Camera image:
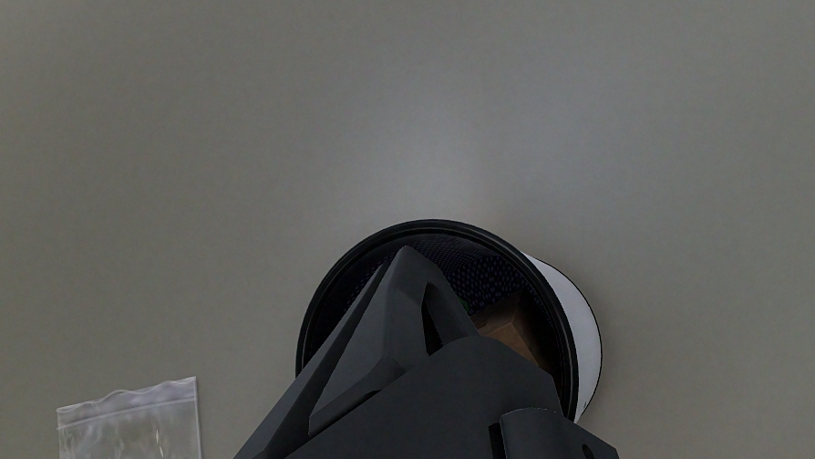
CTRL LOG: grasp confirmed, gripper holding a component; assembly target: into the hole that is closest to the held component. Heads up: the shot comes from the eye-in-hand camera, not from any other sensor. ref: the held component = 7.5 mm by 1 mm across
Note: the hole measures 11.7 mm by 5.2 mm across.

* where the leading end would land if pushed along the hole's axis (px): (476, 331)

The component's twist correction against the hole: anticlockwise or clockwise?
The twist correction is anticlockwise.

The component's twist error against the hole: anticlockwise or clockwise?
The twist error is clockwise.
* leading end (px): (465, 314)

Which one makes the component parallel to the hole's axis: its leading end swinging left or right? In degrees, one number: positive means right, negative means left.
-16

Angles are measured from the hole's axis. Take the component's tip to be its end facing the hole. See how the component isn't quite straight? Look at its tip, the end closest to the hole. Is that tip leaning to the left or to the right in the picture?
Right

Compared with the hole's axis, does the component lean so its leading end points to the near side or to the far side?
far side
